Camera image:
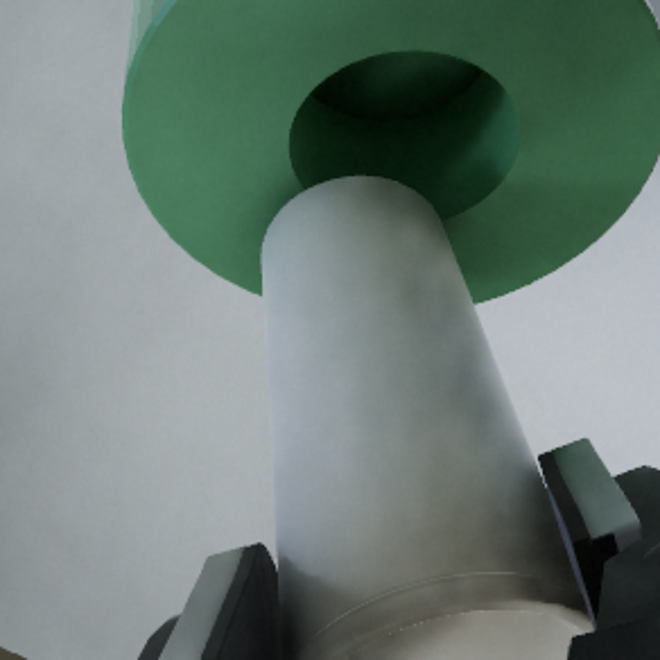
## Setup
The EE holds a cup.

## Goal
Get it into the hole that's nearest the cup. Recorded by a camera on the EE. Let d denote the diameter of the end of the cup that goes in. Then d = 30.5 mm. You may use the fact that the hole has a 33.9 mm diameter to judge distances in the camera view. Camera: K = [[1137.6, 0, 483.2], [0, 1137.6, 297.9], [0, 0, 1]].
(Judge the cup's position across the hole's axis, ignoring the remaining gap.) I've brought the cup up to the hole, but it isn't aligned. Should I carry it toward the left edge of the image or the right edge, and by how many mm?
The right edge, 9.6 mm
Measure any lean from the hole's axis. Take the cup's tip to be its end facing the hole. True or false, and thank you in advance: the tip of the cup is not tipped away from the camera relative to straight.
False
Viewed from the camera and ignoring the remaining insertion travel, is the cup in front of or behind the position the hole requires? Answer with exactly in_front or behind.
behind
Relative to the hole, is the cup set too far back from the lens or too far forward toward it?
Too far back from the lens, 17.4 mm.
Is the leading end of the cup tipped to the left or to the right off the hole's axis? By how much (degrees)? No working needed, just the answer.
5 degrees left
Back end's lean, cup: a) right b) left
a
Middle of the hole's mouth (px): (406, 145)
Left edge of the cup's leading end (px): (261, 265)
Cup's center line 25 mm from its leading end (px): (378, 360)
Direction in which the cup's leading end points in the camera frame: [-0.22, -0.64, 0.74]
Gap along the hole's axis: 3.2 mm
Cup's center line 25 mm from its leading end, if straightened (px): (366, 379)
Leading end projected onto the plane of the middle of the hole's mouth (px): (352, 235)
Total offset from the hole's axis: 19.9 mm
